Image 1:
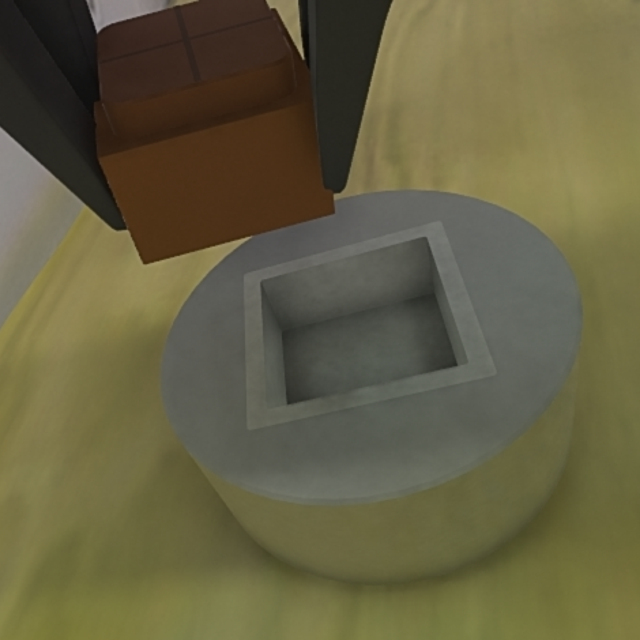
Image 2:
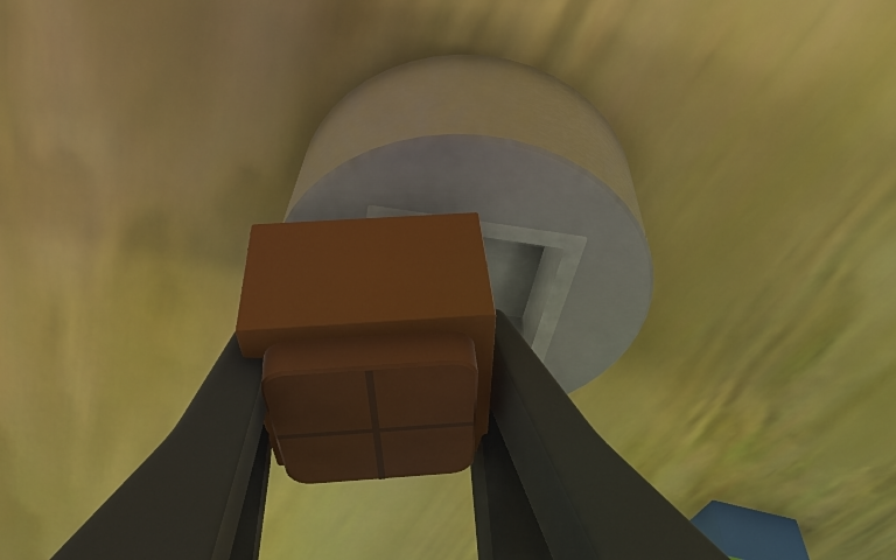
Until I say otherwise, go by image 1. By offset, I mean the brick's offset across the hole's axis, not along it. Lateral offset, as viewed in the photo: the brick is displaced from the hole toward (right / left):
Left
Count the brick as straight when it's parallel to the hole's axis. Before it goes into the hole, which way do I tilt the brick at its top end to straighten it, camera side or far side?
Far side
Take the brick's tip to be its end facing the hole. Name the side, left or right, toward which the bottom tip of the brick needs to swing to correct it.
right
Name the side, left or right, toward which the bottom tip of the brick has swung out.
left
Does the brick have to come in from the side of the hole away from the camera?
Yes
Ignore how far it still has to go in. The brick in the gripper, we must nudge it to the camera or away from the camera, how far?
To the camera, 20 mm.
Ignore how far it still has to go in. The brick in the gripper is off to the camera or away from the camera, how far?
Away from the camera, 20 mm.
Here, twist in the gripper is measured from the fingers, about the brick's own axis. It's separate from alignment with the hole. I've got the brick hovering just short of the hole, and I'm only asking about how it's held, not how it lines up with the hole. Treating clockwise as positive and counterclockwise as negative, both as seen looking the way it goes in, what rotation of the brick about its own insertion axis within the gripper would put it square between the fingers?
9°
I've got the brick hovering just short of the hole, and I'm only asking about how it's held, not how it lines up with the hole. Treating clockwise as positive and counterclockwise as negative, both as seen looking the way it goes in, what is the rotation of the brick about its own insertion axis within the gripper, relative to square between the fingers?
-9°
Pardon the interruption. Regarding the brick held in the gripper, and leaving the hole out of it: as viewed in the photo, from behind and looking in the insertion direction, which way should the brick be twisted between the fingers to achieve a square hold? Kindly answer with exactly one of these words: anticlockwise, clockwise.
clockwise
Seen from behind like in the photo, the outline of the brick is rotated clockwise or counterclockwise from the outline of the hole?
counterclockwise
